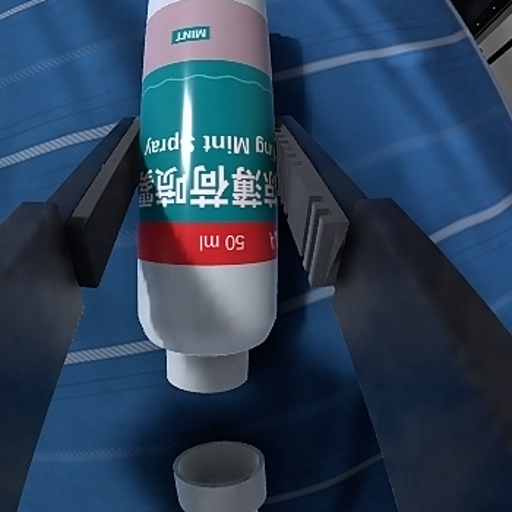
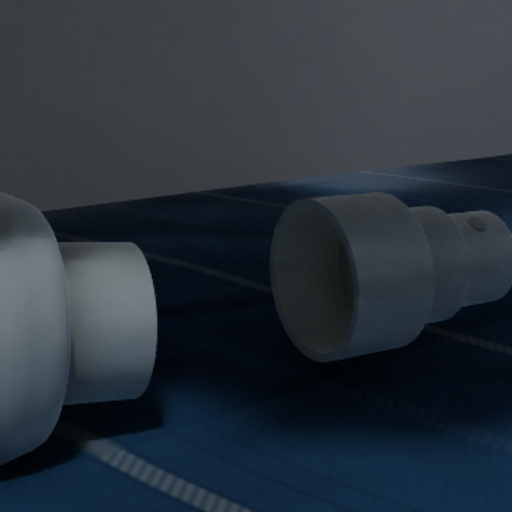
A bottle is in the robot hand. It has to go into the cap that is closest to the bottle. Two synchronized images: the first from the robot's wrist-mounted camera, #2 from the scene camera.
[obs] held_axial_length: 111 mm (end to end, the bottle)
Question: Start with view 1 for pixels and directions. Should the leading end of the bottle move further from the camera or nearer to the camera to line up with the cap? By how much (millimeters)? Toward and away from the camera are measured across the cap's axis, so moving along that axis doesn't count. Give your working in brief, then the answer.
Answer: View 1: leading end at [207, 375], cap at [218, 462]
View 2: leading end at [130, 320], cap at [312, 280]
Let g be the gap along the axis, d the offset away from view 1's camera, and s the offset to the right in view 1
s ≈ -0.2 mm
In view 1 it looks 23.6 mm out along the axis: 0.82 g + 0.57 d = 23.6
In view 2 it looks 1.8 mm across the axis (down is positive): 0.98 d - 0.22 s = 1.8
Solving: g = 27.5 mm, d = 1.8 mm
=> 1.8 mm nearer

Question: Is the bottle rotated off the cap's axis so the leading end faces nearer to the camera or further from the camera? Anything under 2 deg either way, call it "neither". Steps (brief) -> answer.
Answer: Leading end at [207, 375]
50 mm back along its center line: [207, 182]
If it were straight, that would be at [188, 186]
The difference has a component of 3.3 px nearer to the camera
At about 0.76 px/mm, that's 3.3 / 0.76 = 4.3 mm
Its rear end leans asin(4.3 / 50) = 5° that way, so its leading end points further from the camera
=> further

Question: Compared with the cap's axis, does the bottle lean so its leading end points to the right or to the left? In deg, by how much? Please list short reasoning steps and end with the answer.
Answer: Leading end at [207, 375]
50 mm back along its center line: [207, 182]
If it were straight, that would be at [188, 186]
The difference has a component of 19.0 px to the right
At about 3.95 px/mm, that's 19.0 / 3.95 = 4.8 mm
Its rear end leans asin(4.8 / 50) = 6° that way, so its leading end points to the left
=> 6 deg left
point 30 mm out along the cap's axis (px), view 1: [207, 368]
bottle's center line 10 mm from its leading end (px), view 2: [48, 324]
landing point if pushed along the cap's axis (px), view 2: [313, 292]
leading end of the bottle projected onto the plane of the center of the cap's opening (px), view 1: [217, 459]
